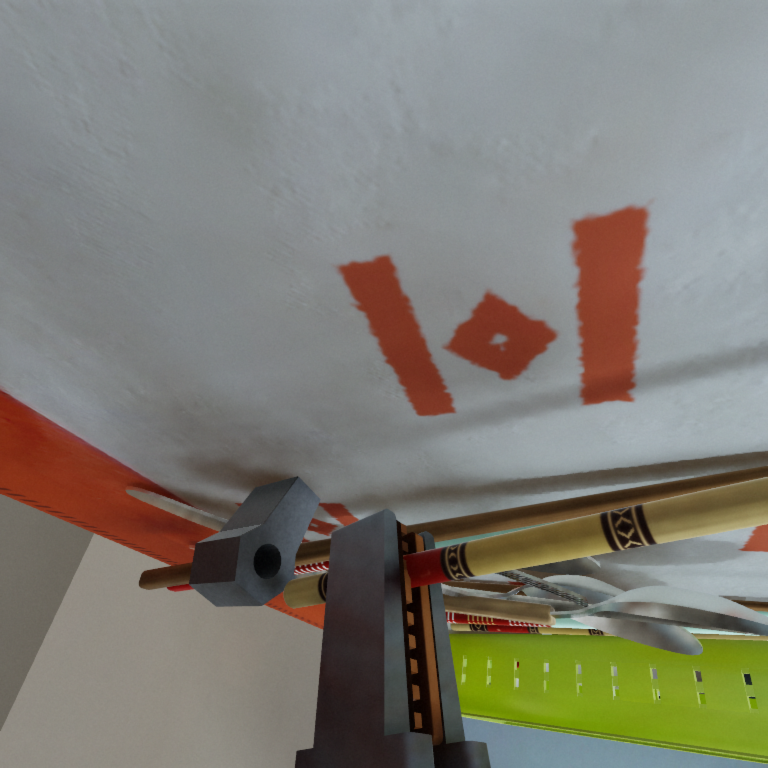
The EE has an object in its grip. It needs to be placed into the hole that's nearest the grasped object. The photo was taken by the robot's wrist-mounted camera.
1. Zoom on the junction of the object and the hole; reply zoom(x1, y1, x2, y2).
zoom(210, 490, 370, 650)
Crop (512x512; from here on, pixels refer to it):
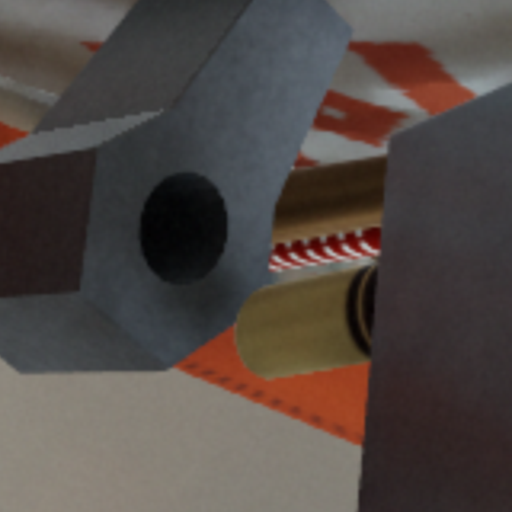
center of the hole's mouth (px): (184, 227)
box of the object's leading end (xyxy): [228, 287, 294, 381]
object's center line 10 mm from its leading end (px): (353, 315)
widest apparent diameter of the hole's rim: 113 px
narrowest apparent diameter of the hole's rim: 88 px
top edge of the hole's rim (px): (185, 171)
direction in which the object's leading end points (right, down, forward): [-0.78, 0.36, 0.52]

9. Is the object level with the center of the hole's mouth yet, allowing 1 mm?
no
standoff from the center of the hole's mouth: 4.5 mm
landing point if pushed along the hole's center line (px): (225, 335)

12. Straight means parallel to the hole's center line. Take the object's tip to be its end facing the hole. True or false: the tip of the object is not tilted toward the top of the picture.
True

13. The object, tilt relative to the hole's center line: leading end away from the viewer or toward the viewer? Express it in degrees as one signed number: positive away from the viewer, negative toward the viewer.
-3

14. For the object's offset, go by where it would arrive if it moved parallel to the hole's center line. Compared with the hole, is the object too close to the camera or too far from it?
Too far

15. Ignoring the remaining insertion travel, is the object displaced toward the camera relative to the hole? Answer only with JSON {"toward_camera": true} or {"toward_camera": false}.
{"toward_camera": false}
